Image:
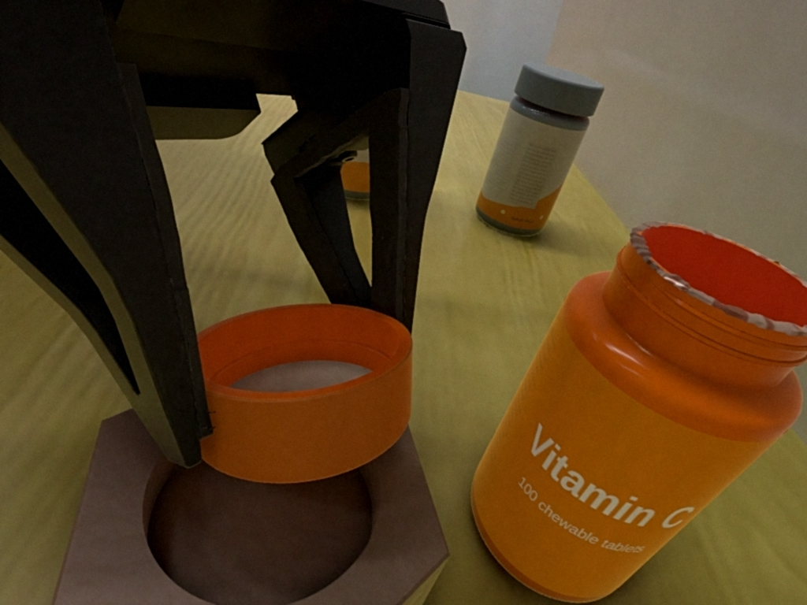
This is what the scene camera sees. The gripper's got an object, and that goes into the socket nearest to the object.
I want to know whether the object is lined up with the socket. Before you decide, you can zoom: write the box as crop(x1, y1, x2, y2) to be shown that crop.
crop(50, 145, 510, 605)
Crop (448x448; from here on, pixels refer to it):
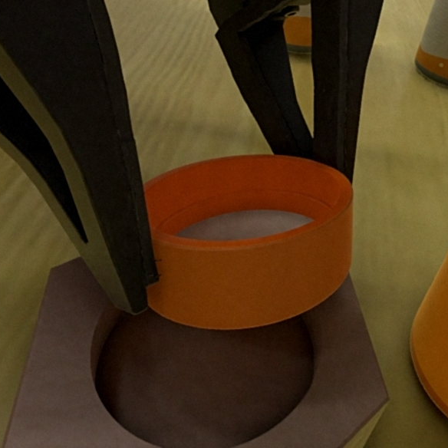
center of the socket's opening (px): (214, 330)
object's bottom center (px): (249, 261)
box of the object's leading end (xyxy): [137, 214, 351, 332]
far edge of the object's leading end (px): (257, 214)
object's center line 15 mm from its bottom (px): (244, 205)
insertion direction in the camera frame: [-0.22, 0.79, 0.58]
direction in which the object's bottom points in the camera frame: [0.00, 0.94, 0.34]
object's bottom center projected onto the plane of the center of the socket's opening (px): (244, 288)
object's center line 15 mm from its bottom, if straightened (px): (255, 217)
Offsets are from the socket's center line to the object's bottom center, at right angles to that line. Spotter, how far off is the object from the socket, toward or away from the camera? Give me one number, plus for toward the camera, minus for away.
-12.1 mm
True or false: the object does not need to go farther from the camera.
True
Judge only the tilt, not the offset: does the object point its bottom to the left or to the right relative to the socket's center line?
right
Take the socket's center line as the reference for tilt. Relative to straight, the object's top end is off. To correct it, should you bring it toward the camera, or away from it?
toward
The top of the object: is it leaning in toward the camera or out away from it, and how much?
Out away from the camera, 18 degrees
